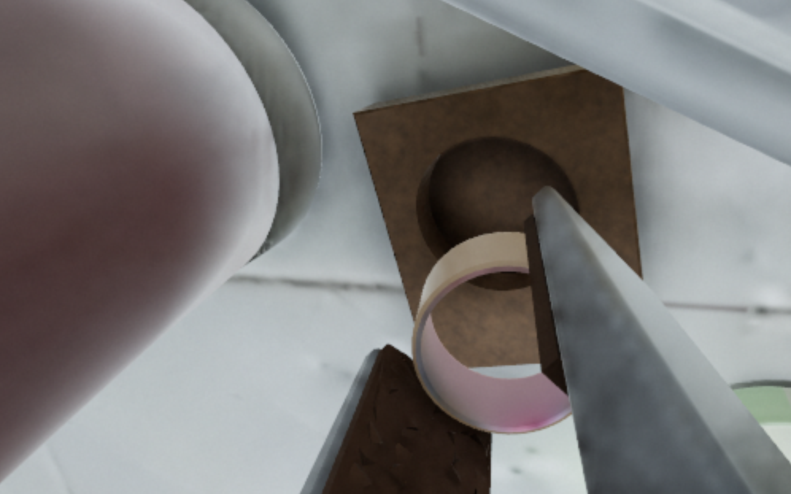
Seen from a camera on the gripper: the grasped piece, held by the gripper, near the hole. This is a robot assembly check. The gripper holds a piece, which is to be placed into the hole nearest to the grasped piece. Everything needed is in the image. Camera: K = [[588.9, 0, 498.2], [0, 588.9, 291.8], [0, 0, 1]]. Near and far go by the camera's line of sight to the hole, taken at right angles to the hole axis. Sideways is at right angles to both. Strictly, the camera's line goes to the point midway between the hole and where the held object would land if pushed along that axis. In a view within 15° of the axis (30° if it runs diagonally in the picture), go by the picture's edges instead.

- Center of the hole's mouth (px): [495, 216]
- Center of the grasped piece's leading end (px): [508, 310]
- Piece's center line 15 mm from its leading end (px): [508, 347]
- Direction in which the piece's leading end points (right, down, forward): [0.02, -0.37, 0.93]
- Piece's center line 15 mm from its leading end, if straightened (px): [492, 354]
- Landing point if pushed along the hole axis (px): [530, 248]
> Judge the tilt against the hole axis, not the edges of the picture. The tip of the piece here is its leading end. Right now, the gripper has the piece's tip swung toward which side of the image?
Left
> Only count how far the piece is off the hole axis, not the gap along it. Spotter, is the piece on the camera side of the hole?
No
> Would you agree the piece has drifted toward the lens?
No
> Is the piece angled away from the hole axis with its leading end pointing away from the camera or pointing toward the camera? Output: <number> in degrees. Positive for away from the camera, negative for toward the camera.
8.5
